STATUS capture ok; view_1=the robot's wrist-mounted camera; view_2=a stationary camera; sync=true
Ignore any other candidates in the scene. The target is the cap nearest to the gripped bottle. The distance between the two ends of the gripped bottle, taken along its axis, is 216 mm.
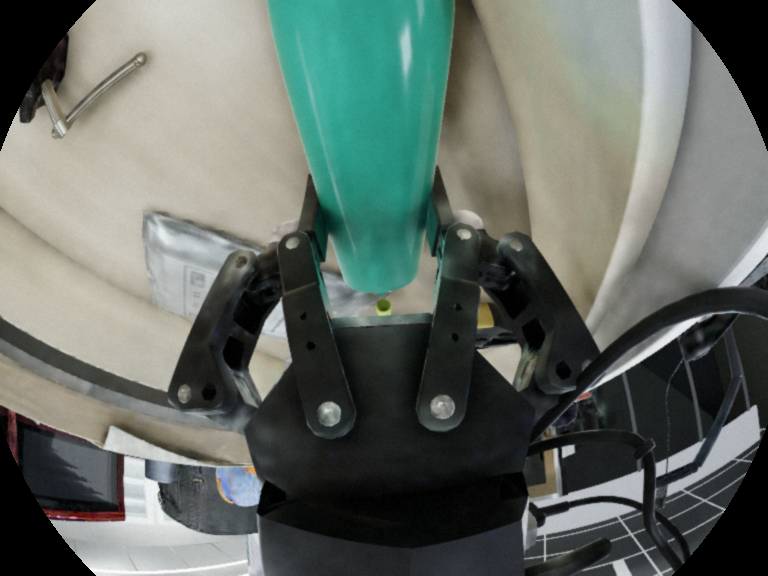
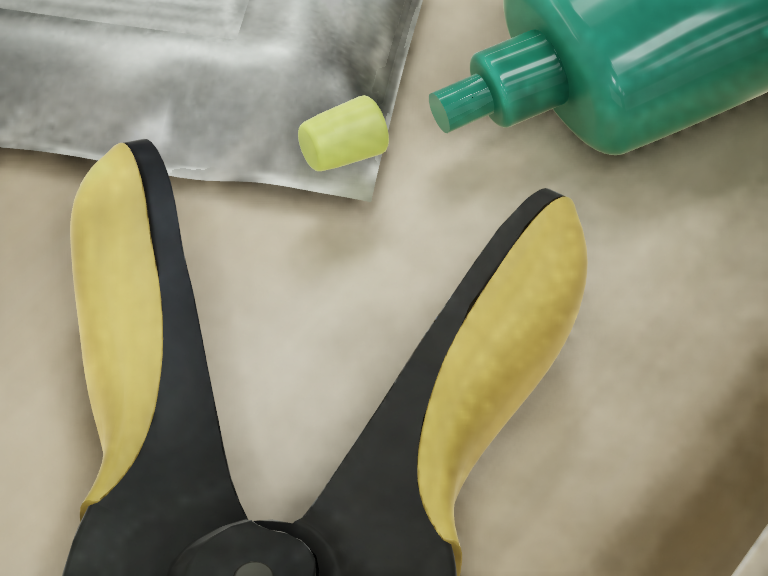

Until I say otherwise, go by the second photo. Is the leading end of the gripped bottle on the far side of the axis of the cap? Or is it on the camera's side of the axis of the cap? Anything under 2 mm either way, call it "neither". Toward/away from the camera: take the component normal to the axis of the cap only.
Far side
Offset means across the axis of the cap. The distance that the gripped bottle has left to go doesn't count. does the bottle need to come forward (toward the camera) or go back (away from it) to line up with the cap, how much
forward, 3.4 mm
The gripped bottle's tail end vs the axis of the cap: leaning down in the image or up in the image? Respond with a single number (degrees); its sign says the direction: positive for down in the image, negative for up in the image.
-3
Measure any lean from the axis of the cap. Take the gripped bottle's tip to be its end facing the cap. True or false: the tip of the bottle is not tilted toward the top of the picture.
True
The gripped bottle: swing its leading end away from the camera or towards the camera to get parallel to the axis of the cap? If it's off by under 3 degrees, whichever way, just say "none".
Towards
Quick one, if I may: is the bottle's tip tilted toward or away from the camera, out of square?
Away
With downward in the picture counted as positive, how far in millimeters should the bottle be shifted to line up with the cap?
-2.4 mm
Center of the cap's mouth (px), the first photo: [383, 305]
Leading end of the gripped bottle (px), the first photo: [381, 290]
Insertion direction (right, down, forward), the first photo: [0.05, 0.52, 0.85]
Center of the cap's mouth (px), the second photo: [375, 123]
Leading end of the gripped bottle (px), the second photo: [439, 113]
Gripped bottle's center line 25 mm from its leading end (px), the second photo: [547, 65]
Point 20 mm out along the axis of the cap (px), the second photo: [464, 90]
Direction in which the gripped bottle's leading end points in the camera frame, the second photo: [-0.88, 0.40, -0.24]
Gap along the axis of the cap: 14.6 mm
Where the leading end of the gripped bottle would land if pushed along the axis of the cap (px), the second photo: [374, 137]
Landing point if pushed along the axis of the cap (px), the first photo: [382, 300]
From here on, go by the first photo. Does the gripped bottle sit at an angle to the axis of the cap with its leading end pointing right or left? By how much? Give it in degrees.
1 degree left
